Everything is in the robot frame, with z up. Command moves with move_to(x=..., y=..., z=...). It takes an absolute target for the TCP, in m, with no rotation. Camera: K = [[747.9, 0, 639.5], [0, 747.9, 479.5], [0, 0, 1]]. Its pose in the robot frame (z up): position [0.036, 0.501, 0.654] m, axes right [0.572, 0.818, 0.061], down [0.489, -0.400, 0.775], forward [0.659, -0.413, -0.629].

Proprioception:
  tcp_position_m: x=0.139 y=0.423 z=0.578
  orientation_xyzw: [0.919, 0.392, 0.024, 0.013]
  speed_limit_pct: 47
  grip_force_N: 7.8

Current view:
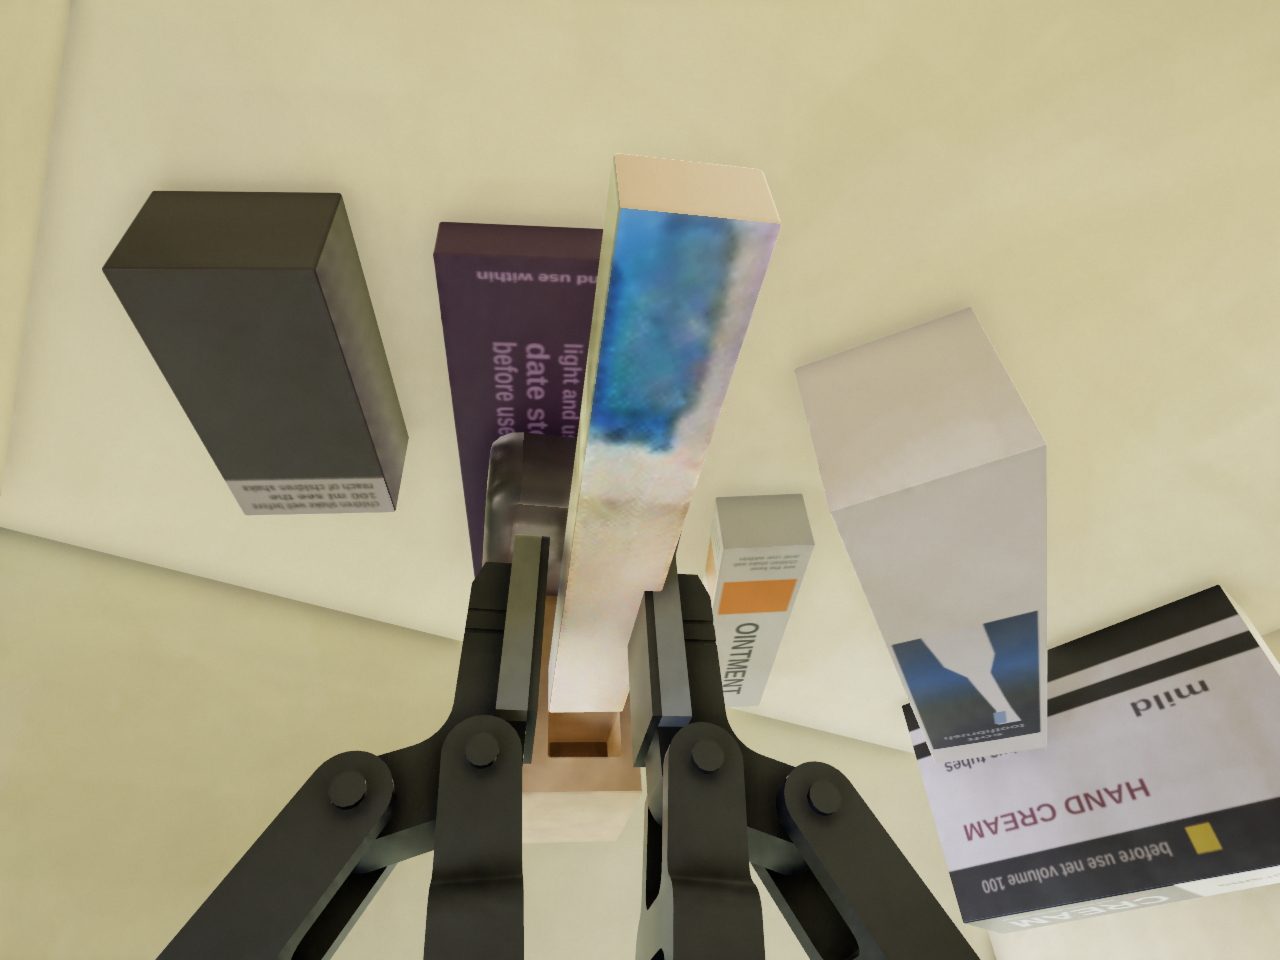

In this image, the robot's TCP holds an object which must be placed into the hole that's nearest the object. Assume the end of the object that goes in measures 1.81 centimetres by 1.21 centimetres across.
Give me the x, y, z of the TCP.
x=0.139 y=0.423 z=0.578
